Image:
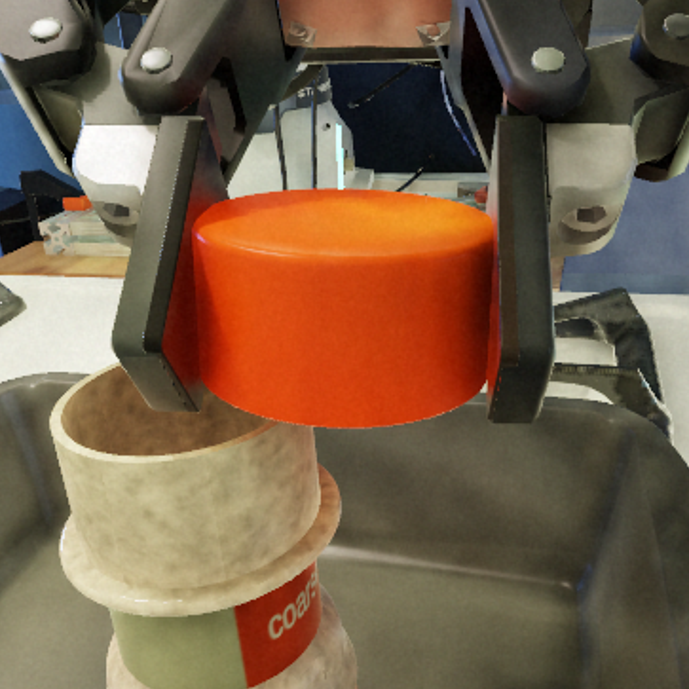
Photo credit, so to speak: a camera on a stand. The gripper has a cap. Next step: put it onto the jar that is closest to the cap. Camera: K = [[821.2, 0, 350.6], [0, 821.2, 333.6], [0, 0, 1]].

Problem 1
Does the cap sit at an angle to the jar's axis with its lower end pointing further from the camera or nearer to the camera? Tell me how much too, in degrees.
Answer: Nearer, 0.8°
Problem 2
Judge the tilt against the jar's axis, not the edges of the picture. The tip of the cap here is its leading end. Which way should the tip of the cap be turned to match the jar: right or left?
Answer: Right
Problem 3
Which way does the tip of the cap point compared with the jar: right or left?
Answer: Left
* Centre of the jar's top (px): (181, 392)
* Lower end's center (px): (343, 362)
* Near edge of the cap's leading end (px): (367, 429)
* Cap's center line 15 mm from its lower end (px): (345, 267)
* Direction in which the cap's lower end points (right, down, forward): [-0.02, 0.93, 0.36]
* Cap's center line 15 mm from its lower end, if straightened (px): (336, 268)
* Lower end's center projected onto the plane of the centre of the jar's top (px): (344, 378)
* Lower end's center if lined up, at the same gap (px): (179, 376)
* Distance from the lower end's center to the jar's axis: 24.9 mm
